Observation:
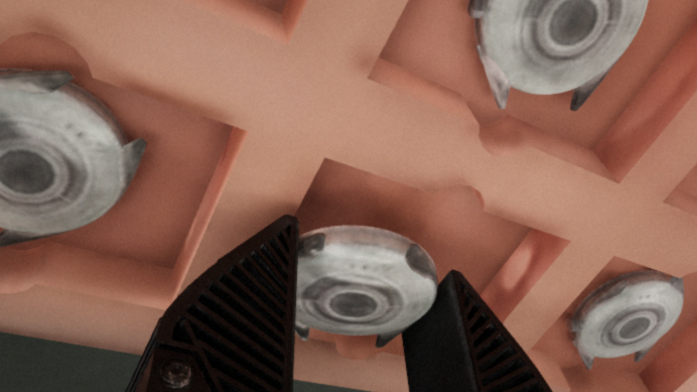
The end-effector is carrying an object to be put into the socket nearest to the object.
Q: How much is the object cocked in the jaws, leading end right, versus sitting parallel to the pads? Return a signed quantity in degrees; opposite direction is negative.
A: 0
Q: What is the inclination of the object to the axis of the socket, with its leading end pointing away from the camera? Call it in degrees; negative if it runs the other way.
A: -9
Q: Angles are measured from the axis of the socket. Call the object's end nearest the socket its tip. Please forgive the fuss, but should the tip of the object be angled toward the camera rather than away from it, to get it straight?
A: No
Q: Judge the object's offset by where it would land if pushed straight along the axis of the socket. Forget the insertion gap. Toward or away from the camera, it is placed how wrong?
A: Too much toward the camera
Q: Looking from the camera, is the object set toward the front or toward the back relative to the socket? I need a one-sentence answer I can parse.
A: It is set toward the front.
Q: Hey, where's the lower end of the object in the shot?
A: [354, 270]
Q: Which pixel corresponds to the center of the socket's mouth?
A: [407, 280]
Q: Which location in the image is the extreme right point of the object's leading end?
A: [435, 263]
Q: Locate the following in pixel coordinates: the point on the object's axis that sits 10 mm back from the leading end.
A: [353, 303]
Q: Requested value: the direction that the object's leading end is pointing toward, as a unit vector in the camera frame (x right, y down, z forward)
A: [0.01, -0.77, 0.64]
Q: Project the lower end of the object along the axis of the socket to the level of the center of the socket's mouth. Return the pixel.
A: [349, 250]
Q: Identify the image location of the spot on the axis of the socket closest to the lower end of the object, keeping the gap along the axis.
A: [414, 300]
